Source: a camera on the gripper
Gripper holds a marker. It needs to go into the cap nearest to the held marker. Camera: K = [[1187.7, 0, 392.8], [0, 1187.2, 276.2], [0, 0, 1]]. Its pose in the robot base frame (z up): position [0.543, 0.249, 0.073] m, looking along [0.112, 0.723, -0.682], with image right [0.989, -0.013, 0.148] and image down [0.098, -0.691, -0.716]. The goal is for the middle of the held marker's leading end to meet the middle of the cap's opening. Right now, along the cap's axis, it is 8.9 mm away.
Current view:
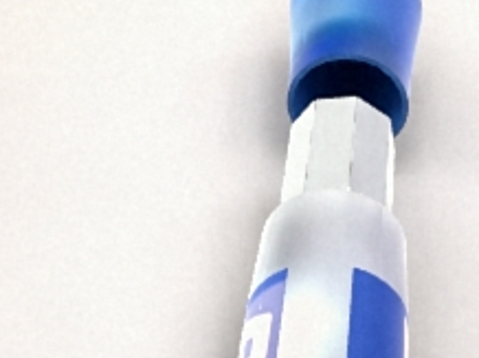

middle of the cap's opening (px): (347, 106)
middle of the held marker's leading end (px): (343, 138)
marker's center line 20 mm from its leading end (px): (333, 250)
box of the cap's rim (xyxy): [292, 59, 402, 150]
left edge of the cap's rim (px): (292, 100)
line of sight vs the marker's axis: 38°
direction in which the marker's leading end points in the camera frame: [0.03, -0.70, 0.71]
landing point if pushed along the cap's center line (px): (347, 96)

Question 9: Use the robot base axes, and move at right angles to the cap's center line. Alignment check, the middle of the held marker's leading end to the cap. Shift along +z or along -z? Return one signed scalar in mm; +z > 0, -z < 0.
-1.5

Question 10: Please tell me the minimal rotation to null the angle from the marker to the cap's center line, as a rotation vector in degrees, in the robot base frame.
[-1, 0, 0]

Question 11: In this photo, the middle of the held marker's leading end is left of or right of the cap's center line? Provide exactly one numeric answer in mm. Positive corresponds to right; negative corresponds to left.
-0.2

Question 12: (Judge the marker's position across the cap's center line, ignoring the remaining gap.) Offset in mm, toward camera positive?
1.6 mm

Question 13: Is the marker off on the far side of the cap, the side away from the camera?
No

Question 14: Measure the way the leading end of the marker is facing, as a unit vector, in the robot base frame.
[0.04, 1.00, 0.02]
